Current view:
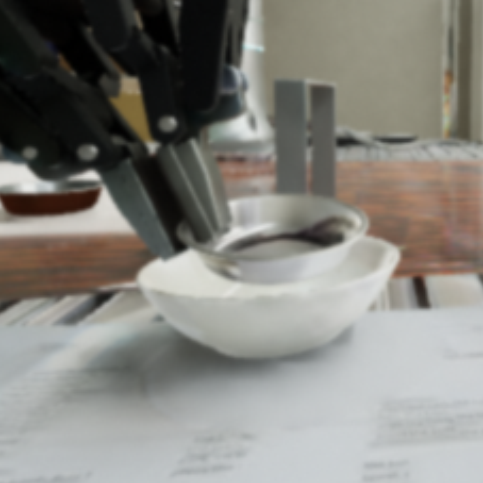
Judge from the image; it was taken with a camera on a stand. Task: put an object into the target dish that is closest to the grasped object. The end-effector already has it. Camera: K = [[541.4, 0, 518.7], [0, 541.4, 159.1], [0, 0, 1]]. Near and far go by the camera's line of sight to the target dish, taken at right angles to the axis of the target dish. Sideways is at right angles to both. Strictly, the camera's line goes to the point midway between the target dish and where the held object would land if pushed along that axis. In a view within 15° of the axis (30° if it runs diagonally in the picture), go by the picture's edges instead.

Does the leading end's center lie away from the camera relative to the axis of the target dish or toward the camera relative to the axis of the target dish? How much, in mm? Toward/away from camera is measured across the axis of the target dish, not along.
Can't tell exactly from this view: probably between 29 mm toward and 14 mm toward. I'd look again from closer, or from another side.
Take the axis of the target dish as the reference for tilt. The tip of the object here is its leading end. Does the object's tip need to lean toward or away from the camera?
It needs to lean toward the camera.
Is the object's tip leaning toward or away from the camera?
It's leaning away from the camera.
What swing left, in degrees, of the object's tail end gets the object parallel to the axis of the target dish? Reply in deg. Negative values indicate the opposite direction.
1
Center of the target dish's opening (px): (279, 259)
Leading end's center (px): (279, 258)
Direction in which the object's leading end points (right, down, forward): [-0.12, 0.96, 0.25]
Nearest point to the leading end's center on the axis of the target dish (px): (279, 242)
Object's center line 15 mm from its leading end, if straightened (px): (278, 220)
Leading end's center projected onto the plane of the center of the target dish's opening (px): (279, 278)
